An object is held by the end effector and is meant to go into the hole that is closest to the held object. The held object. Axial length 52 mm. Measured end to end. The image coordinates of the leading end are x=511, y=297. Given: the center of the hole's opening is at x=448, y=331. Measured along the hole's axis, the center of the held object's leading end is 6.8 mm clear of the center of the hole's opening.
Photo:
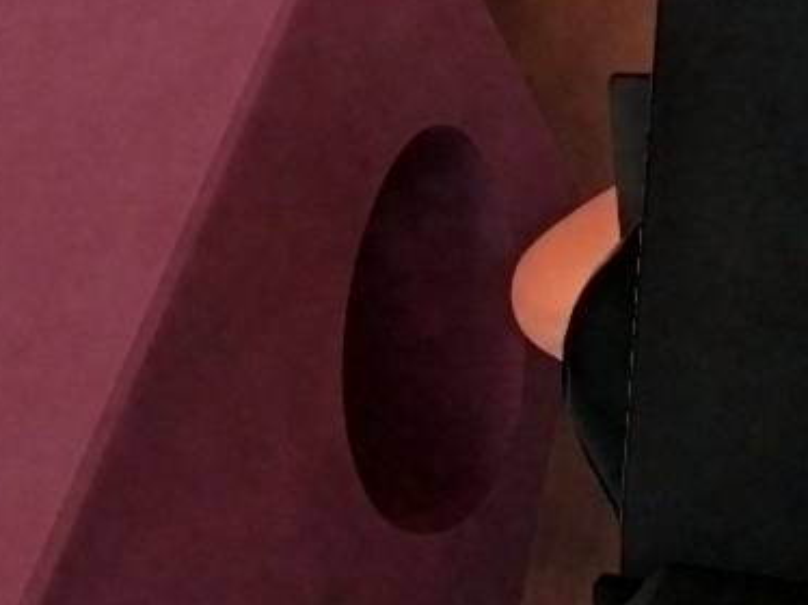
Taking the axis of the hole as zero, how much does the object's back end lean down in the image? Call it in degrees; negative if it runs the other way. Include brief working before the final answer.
Leading end at x=511, y=297
10 mm back along its center line: x=628, y=287
If it were straight, that would be at x=623, y=296
The difference has a component of 9.8 px up in the image
At about 12.08 px/mm, that's 9.8 / 12.08 = 0.8 mm
Its back end leans asin(0.8 / 10) = 5° that way, so its leading end points down in the image
Final answer: -5

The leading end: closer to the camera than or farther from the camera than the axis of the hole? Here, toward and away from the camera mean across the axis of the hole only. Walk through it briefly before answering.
Leading end at x=511, y=297, hole at x=448, y=331
Gap along the axis ≈ 6.8 mm
Pushed straight in, it lands at x=439, y=298
Its miss has a component of 9.3 px closer to the camera
Scale that way ≈ 5.05 px/mm
Offset = 9.3 / 5.05 = 1.8 mm
Final answer: closer

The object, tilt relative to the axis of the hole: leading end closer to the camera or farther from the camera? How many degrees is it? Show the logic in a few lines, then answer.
If it were straight, the object would be seen about 67° from end-on
It's seen about 82° from end-on
Its back end leans 82 - 67 = 15° farther from the camera, so its leading end points closer to the camera
Final answer: 15° closer

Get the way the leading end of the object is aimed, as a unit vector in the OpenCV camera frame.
[-1.00, 0.09, 0.02]
